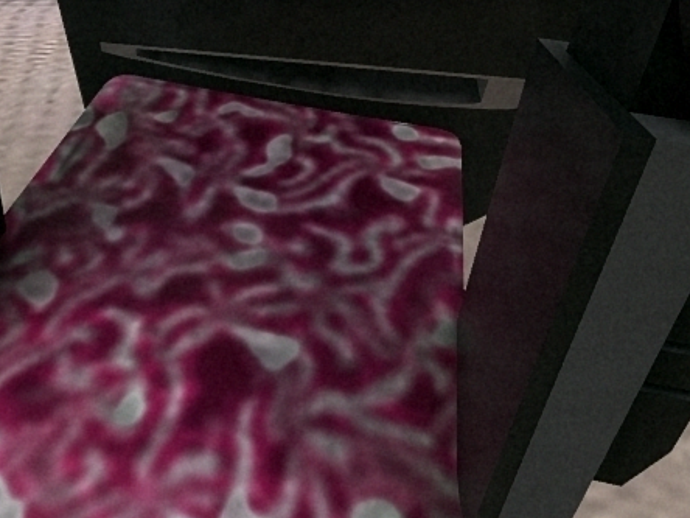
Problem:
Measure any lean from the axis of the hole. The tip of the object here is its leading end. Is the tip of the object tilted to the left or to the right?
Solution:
The tip is tilted to the right.
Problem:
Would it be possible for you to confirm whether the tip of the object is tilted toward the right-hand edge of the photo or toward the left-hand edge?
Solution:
It is tilted toward the right-hand edge.
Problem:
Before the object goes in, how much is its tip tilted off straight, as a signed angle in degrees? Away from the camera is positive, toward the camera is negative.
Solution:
-3°
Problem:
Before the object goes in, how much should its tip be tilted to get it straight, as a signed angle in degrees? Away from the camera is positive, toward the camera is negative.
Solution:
+3°
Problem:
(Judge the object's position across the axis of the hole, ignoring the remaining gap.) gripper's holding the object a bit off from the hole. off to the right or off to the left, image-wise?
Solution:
to the left
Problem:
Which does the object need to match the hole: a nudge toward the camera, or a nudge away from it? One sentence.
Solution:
It needs a nudge away from the camera.
